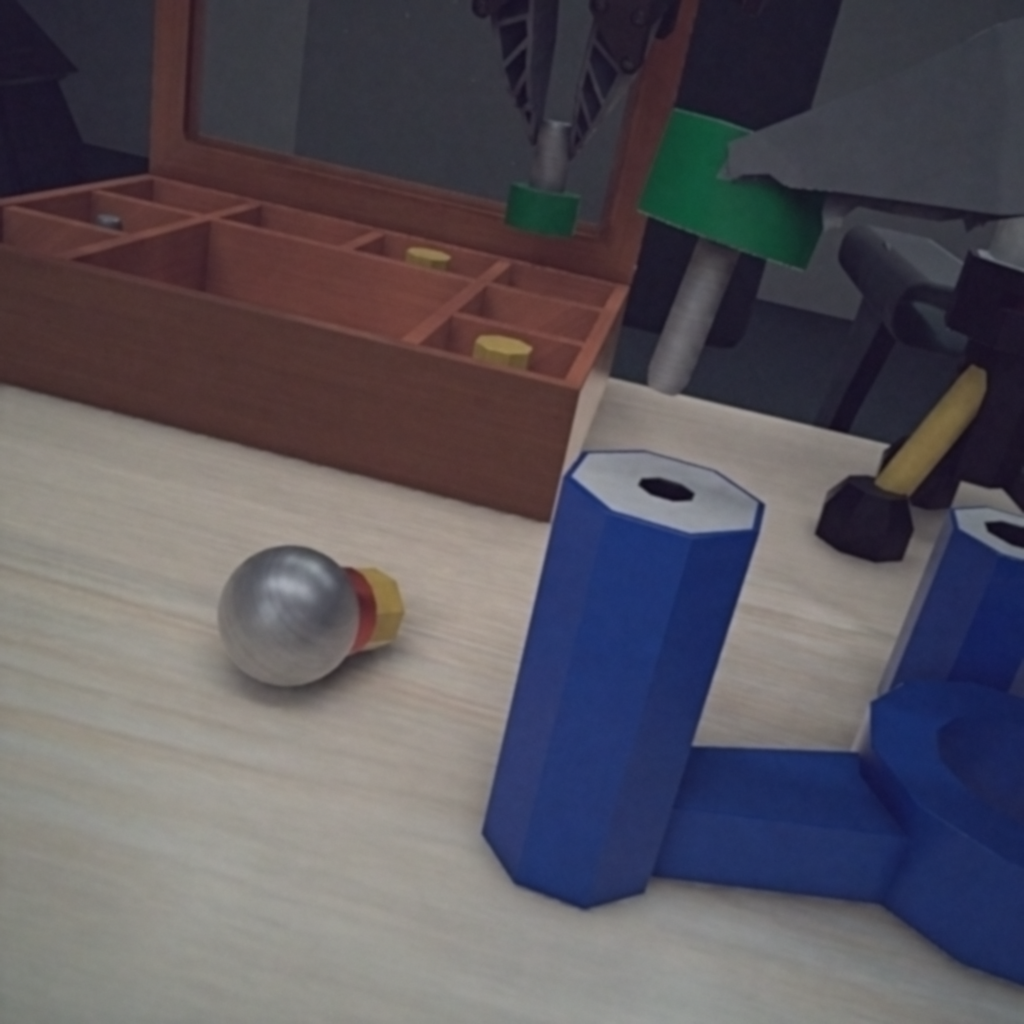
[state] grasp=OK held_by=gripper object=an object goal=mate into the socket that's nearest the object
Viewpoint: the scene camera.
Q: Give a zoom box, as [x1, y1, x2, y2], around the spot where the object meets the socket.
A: [480, 160, 840, 520]
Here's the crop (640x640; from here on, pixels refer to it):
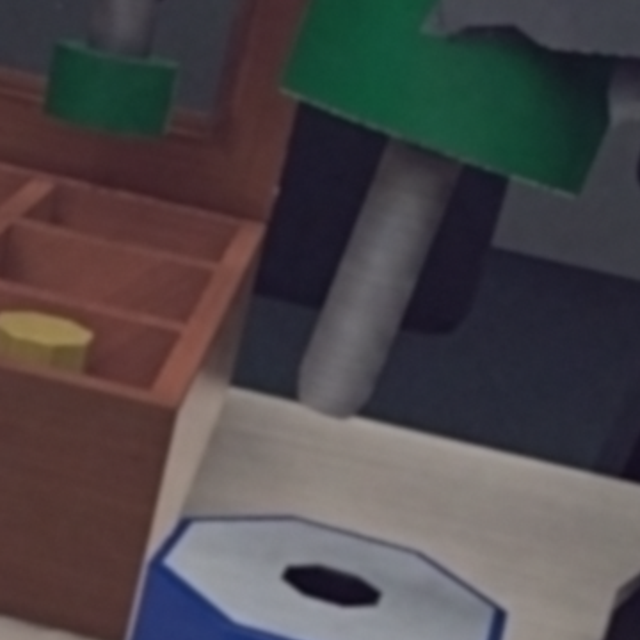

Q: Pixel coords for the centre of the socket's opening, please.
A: [331, 585]

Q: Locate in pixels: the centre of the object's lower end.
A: [323, 410]

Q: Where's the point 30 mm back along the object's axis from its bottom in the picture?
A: [437, 122]

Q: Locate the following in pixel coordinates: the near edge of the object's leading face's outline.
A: [322, 415]

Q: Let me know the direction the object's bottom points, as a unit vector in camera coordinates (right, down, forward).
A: [-0.32, 0.89, 0.32]

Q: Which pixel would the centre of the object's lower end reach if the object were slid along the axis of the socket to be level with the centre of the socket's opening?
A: [285, 558]

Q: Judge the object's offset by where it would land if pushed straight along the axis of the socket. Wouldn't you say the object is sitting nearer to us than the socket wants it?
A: No

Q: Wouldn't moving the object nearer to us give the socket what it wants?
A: Yes

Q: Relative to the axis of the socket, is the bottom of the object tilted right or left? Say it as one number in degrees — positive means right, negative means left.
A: -7

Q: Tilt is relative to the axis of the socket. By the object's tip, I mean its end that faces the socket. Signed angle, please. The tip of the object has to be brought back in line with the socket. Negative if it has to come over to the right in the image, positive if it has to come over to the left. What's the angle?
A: -7°

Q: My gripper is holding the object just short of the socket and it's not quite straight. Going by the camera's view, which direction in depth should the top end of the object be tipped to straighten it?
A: Toward the camera

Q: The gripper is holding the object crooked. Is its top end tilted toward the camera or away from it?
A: away
